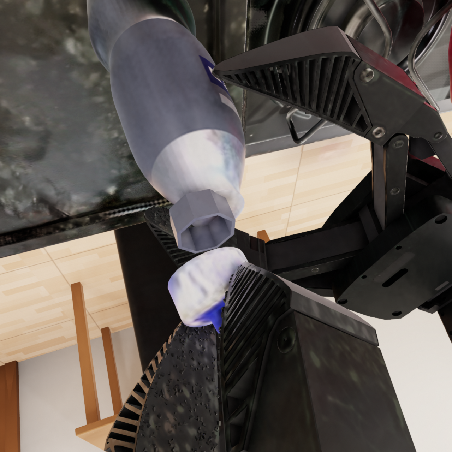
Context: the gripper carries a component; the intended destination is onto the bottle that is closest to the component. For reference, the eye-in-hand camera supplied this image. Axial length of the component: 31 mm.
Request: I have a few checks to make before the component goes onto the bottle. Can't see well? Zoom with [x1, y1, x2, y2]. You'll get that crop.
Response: [130, 150, 310, 330]
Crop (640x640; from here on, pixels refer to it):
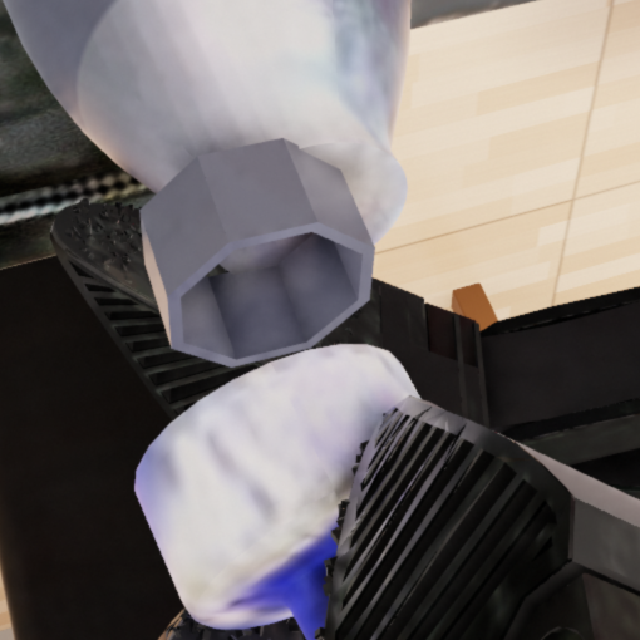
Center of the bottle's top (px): (273, 298)
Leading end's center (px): (269, 427)
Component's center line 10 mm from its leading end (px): (310, 511)
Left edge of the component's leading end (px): (135, 493)
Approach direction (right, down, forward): [-0.32, -0.76, 0.56]
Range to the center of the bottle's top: 15.3 cm
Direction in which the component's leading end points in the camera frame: [-0.43, -0.78, 0.46]
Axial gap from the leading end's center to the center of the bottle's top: 14.8 mm
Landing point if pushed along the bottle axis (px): (230, 315)
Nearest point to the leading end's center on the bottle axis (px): (314, 410)

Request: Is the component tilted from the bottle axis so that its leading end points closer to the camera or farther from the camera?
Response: Closer

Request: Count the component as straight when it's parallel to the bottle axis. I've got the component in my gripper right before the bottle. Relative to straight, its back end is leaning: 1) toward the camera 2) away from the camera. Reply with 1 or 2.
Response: 2

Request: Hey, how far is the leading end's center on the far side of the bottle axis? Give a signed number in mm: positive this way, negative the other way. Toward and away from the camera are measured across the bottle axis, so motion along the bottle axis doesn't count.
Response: 0.2

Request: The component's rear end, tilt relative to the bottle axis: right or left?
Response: Right

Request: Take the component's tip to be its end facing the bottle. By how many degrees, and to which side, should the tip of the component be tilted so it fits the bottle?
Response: 6° to the right
